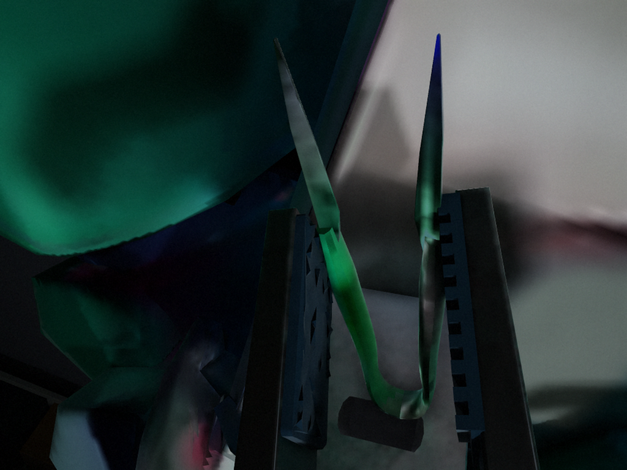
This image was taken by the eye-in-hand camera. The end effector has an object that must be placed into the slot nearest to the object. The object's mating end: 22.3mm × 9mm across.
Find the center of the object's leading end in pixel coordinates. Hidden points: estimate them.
[403, 406]

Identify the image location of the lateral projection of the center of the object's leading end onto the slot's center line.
[380, 419]

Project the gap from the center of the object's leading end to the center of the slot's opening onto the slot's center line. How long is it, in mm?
2 mm

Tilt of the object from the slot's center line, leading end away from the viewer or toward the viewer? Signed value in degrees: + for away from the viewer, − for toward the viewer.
2.2

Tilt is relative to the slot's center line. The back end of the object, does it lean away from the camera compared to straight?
No

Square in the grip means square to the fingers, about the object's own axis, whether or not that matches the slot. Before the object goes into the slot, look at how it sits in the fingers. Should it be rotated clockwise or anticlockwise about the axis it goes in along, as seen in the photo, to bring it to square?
It should be rotated anticlockwise.

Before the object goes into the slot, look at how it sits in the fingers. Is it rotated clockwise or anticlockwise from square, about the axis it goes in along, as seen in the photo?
It's rotated clockwise from square.

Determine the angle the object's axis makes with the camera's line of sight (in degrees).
26.8 deg

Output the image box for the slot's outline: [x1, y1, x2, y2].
[337, 397, 423, 450]

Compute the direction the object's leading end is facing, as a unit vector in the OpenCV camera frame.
[0.19, 0.72, 0.67]

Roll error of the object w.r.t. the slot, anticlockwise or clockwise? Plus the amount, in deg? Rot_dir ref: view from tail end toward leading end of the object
Clockwise, 1.5 deg

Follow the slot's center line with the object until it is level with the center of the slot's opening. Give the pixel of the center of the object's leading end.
[403, 409]

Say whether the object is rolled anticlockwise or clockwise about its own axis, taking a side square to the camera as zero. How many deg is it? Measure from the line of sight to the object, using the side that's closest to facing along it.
Clockwise, 16.7 deg

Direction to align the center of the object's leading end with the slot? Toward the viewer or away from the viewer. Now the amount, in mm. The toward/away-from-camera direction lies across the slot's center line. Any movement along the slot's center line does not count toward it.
Toward, 6 mm

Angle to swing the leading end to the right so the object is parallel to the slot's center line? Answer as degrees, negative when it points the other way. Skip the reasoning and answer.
-7.9

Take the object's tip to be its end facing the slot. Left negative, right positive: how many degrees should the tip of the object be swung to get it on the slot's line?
-7.9°

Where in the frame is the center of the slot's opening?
[380, 422]

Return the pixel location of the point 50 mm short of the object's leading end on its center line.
[389, 306]
